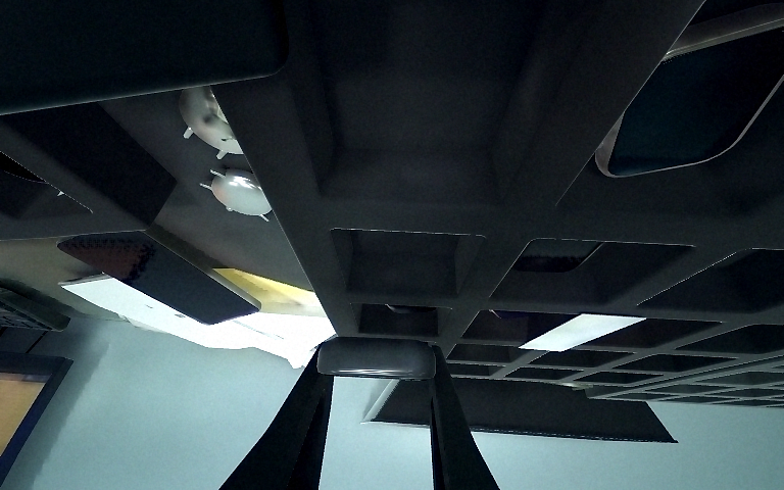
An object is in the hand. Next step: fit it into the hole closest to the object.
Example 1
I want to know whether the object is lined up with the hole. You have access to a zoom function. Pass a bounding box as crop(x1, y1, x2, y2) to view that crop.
crop(200, 100, 590, 490)
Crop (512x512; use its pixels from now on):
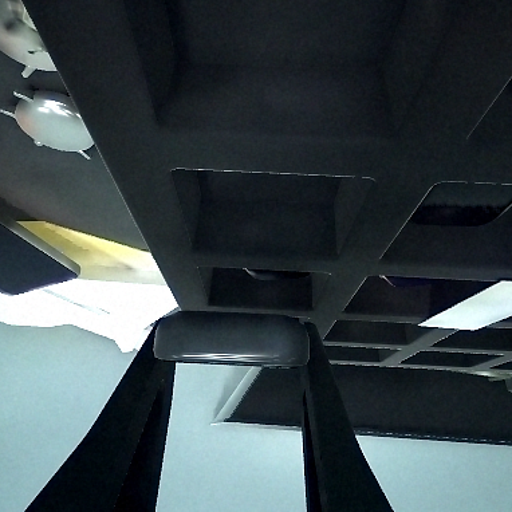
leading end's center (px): [237, 317]
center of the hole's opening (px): [267, 223]
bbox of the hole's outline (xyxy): [166, 168, 378, 260]
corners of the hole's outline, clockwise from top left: [166, 168], [378, 179], [337, 260], [191, 252]
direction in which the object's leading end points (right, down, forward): [0.04, -0.92, 0.39]
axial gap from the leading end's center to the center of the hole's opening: 36.0 mm
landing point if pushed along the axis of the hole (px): [245, 206]
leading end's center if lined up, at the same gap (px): [263, 328]
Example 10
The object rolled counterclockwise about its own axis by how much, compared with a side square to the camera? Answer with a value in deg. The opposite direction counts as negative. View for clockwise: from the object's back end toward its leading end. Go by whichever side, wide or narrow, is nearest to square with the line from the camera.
4.6
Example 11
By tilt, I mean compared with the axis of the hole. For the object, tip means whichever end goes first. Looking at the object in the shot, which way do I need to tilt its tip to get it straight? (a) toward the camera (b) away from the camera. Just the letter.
b
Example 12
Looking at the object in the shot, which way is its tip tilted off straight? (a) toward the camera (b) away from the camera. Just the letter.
a
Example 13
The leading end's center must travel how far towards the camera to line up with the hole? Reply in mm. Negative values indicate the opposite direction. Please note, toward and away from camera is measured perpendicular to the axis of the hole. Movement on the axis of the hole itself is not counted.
-10.5
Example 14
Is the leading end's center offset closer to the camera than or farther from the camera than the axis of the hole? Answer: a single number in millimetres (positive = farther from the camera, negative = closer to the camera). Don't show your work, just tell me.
-10.5
